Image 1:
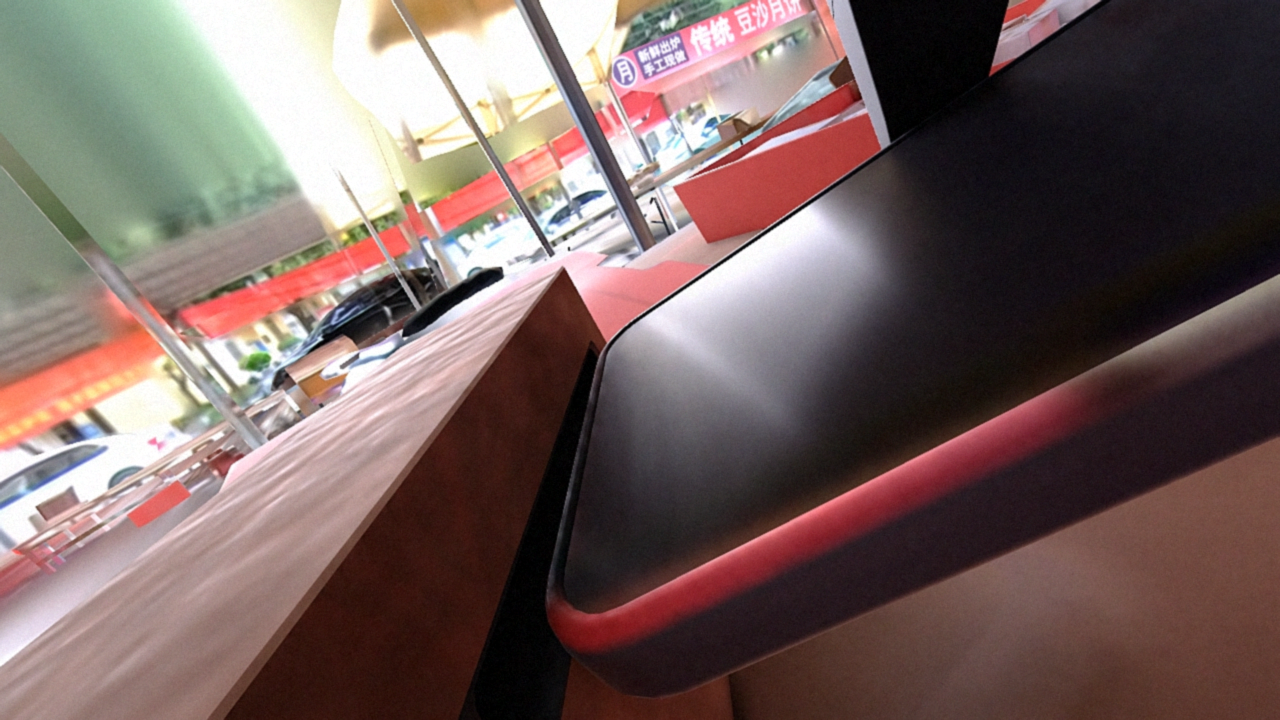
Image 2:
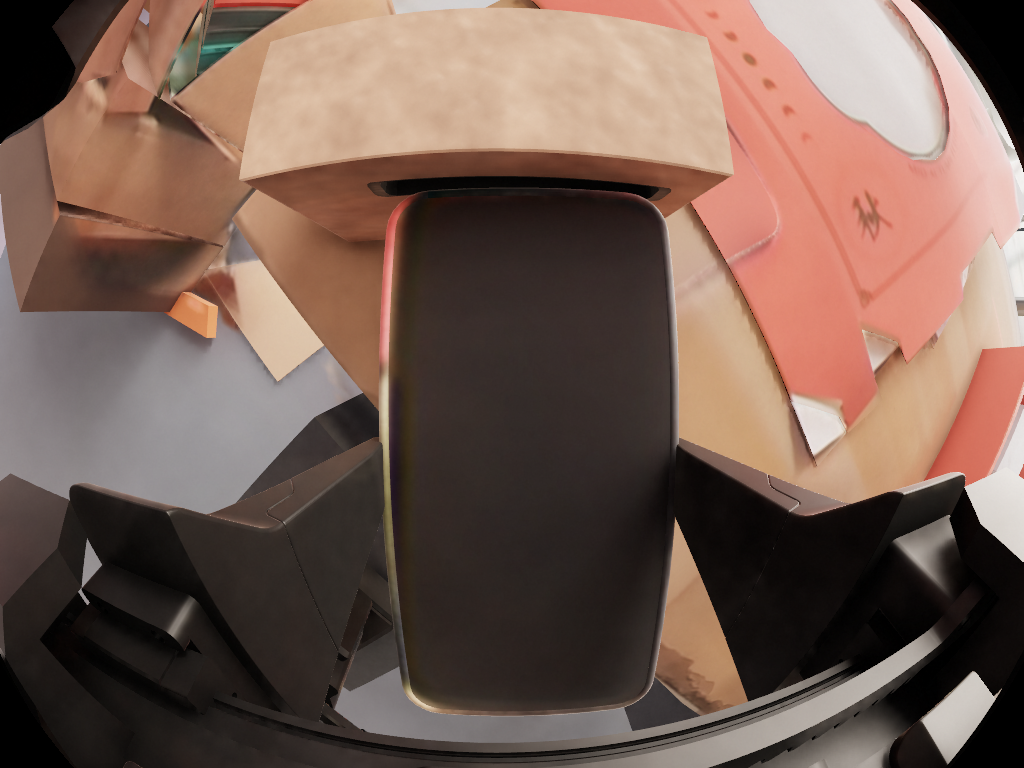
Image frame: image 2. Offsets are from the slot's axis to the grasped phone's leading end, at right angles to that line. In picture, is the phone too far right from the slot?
Yes
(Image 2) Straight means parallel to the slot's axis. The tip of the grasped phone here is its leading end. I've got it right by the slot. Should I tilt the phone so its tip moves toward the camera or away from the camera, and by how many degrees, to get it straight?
Tip toward the camera, 9°
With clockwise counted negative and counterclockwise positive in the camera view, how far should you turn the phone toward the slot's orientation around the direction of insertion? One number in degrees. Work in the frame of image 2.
-2°
